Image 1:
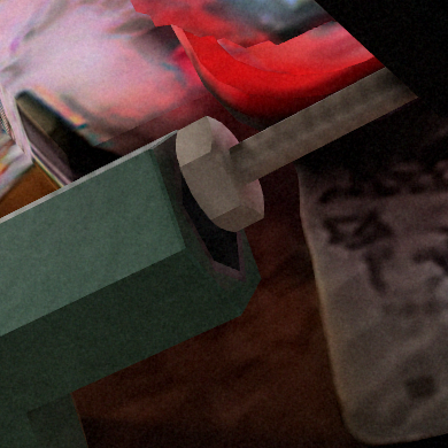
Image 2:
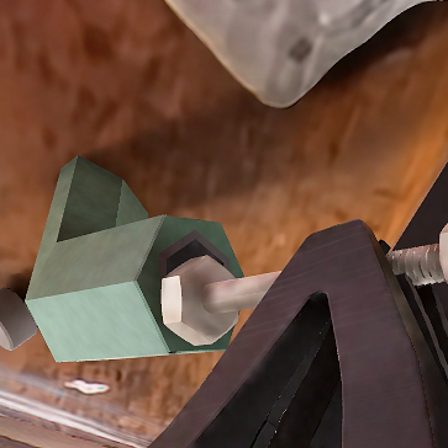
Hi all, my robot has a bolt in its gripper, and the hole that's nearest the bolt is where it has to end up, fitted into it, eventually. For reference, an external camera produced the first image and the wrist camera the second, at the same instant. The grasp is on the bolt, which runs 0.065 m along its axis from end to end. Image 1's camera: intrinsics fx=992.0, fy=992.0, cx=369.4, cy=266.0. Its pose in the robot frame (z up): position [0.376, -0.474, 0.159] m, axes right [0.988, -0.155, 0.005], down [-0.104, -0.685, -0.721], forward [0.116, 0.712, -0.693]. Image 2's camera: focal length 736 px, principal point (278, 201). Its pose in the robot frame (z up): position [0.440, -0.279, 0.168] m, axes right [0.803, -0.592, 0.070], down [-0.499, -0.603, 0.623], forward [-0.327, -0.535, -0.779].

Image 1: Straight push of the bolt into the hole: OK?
Not yet. Move the bolt 5 mm toward the bottom of the picture and 2 mm away from the viewer. Then push it straight in.
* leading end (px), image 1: (202, 184)
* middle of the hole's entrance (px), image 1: (210, 218)
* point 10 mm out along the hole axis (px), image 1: (269, 190)
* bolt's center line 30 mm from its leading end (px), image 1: (383, 91)
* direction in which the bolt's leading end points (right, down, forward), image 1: [-0.89, 0.43, 0.18]
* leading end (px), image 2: (190, 302)
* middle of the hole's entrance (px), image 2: (197, 283)
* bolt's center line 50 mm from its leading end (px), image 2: (406, 267)
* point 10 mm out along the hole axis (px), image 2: (232, 277)
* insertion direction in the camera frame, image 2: [-0.75, 0.18, 0.63]
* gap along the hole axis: 2 mm
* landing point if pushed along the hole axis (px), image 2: (183, 303)
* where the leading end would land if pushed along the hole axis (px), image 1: (191, 189)
